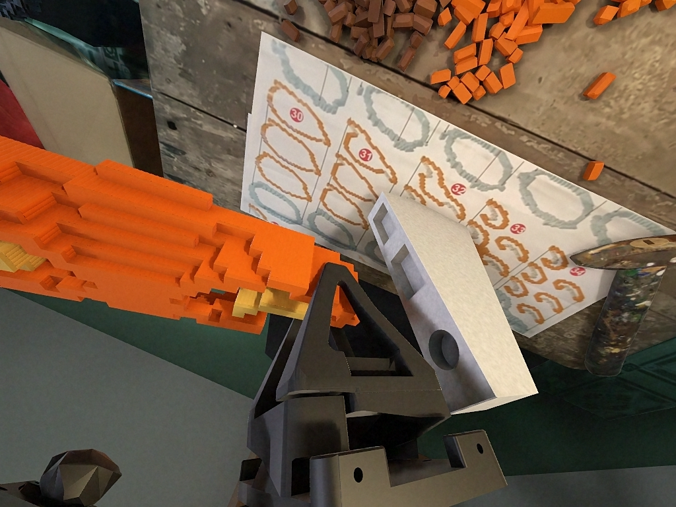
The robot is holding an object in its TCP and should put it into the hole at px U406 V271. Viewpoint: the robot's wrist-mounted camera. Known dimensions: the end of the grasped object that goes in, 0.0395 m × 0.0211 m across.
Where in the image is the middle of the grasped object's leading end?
(356, 297)
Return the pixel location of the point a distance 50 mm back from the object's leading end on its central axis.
(287, 279)
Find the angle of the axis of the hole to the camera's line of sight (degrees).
51.2°
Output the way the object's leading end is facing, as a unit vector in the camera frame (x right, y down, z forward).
[0.92, 0.29, 0.28]
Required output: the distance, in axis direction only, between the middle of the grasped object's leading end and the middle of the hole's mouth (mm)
40 mm
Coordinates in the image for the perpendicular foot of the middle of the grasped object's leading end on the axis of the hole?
(360, 263)
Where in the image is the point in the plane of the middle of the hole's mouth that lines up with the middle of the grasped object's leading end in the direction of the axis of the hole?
(403, 302)
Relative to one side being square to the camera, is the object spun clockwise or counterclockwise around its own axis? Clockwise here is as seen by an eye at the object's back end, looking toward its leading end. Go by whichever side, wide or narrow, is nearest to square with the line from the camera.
counterclockwise
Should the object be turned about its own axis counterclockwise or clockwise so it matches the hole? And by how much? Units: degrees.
counterclockwise, 4.5°
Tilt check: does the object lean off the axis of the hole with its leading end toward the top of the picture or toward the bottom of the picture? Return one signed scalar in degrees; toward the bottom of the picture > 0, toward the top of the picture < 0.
7.6
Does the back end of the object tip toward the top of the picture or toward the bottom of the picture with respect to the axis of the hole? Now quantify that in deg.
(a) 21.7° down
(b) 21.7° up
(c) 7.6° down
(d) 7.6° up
d
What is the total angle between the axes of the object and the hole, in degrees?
8.8°
